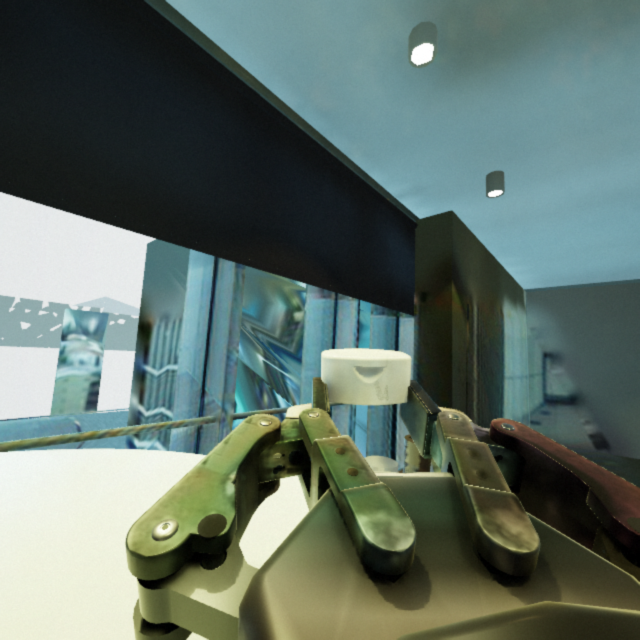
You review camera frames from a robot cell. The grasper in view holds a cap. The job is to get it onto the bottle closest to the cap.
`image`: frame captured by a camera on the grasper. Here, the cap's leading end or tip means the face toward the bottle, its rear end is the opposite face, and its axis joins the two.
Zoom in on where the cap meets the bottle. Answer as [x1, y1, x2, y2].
[270, 300, 460, 490]
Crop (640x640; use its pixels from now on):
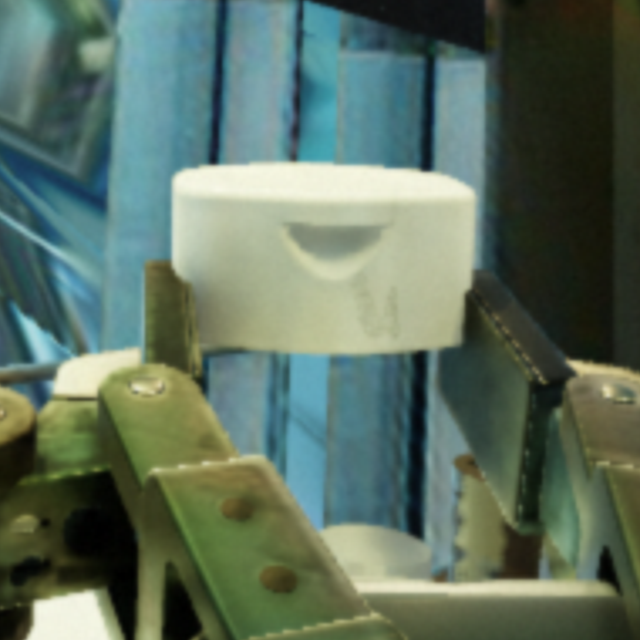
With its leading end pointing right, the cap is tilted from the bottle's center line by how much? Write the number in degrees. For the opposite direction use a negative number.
-1
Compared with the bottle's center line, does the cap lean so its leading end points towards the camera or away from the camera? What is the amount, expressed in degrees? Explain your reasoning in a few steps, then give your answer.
If it were straight, the cap would be seen about 83° from end-on
It's seen about 73° from end-on
Its rear end leans 83 - 73 = 10° towards the camera, so its leading end points away from the camera
Answer: 10 degrees away
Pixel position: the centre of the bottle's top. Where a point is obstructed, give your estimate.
(371, 543)
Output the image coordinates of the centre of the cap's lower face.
(316, 323)
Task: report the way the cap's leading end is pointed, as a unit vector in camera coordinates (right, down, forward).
[-0.02, 1.00, 0.06]
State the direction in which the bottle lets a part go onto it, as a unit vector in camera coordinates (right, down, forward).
[-0.04, 0.99, -0.12]
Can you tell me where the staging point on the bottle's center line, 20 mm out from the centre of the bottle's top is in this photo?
(373, 408)
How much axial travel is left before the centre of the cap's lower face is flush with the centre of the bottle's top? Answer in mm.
32.4 mm
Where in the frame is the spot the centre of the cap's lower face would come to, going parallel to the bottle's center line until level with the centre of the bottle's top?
(312, 538)
